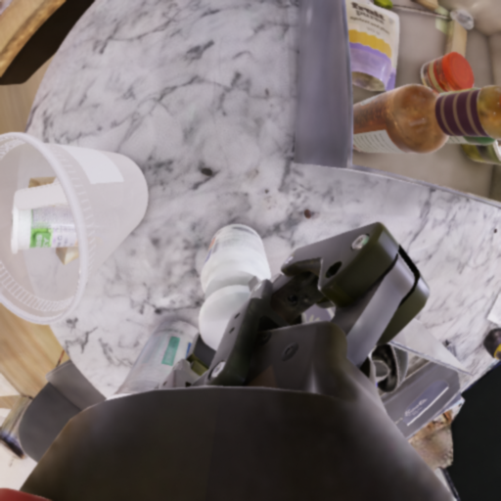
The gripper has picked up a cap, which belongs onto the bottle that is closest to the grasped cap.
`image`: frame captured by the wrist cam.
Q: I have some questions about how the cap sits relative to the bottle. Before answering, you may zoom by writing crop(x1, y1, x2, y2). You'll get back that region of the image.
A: crop(180, 230, 290, 340)
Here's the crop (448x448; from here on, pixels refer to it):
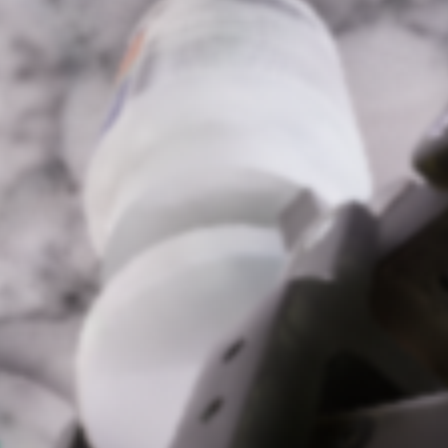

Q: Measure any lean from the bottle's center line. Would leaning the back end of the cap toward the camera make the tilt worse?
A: Yes

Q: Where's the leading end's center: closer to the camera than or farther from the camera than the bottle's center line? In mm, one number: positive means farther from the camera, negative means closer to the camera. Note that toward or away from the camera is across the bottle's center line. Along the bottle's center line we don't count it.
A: 8.7
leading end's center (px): (228, 362)
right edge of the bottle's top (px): (356, 280)
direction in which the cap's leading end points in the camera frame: [-0.19, -0.24, 0.95]
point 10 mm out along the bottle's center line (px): (228, 315)
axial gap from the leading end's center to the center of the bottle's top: 10.3 mm
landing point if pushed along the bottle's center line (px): (228, 325)
